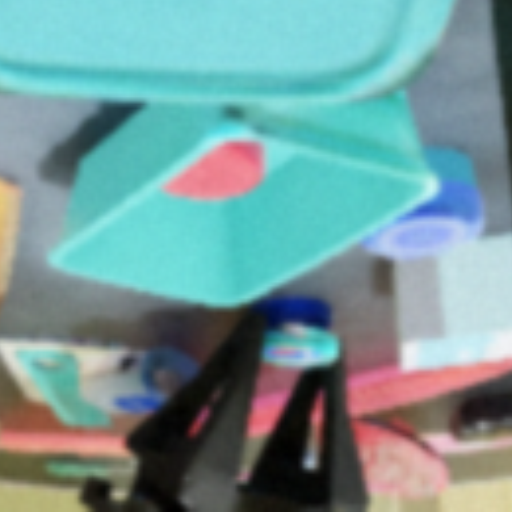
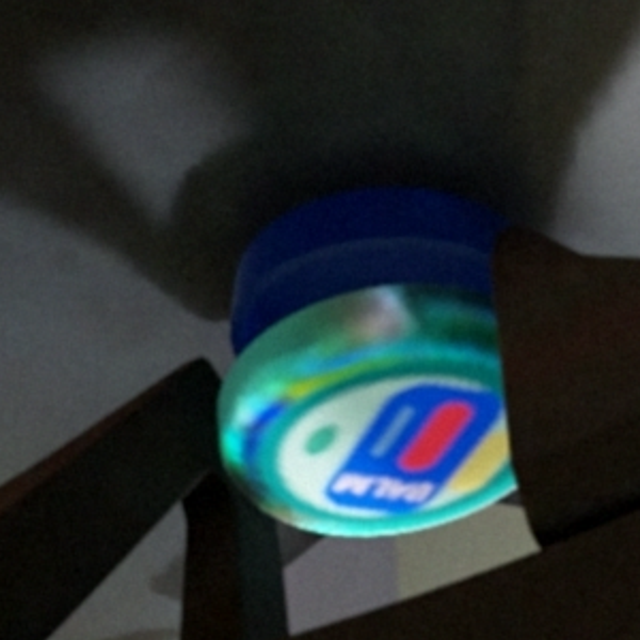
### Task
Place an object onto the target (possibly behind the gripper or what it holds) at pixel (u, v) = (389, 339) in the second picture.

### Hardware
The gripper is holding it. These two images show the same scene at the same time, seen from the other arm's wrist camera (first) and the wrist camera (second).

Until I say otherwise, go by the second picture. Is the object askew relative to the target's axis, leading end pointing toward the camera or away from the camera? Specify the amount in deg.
away, 5.5 deg
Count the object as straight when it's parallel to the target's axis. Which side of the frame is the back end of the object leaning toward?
Right
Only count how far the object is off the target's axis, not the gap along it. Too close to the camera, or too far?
Too far.
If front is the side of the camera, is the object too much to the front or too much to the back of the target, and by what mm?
Too much to the back, 2 mm.
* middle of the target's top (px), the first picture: (290, 326)
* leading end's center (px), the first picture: (294, 340)
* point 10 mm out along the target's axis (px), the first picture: (291, 347)
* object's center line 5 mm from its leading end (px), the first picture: (293, 351)
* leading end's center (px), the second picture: (389, 401)
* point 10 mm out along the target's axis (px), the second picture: (393, 416)
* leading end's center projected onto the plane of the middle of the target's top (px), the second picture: (387, 347)
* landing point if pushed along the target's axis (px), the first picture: (294, 325)
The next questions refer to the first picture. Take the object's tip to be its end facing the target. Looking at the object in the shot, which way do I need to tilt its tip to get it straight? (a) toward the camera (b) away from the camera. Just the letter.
a
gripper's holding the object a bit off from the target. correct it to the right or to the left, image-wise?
to the left
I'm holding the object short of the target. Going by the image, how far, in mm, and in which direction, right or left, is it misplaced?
2 mm, right
